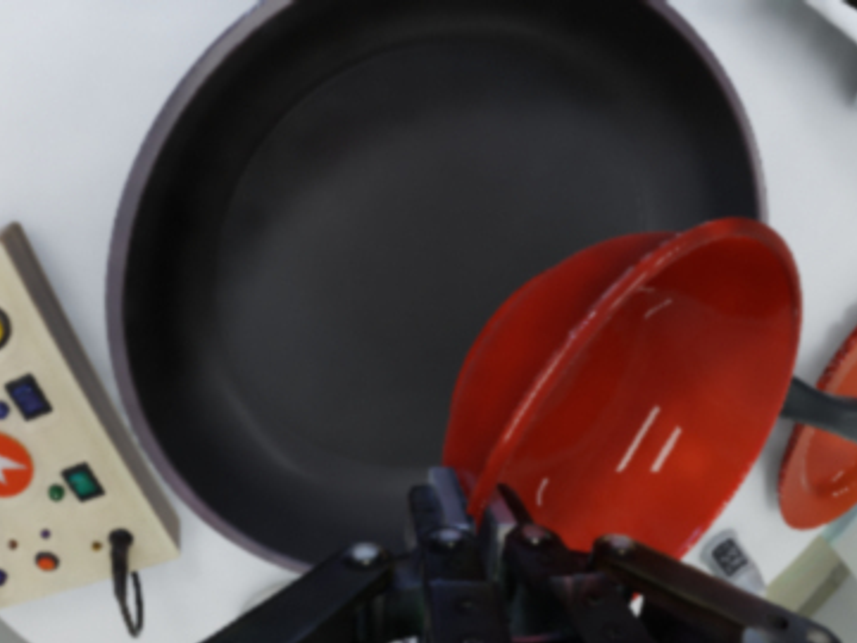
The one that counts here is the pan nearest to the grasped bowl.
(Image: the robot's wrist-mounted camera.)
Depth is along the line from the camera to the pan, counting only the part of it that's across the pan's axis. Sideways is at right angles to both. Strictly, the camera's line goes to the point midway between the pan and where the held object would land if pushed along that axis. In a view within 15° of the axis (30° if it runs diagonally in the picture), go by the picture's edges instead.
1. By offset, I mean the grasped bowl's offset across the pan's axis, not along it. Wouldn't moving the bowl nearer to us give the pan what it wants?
Yes
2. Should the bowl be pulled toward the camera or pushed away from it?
pulled
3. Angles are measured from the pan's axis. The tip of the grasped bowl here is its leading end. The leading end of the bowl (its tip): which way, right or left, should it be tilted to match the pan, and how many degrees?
Right, 9°
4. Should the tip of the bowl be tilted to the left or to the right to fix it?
The tip should be tilted to the right.
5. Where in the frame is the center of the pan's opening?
x=504, y=331
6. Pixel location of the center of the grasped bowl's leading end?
x=555, y=381
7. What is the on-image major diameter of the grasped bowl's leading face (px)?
255
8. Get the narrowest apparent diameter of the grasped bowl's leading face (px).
154
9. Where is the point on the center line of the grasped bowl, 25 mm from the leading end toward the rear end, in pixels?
x=601, y=417
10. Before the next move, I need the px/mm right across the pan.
2.4
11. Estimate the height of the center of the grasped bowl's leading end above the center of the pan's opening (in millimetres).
38.2
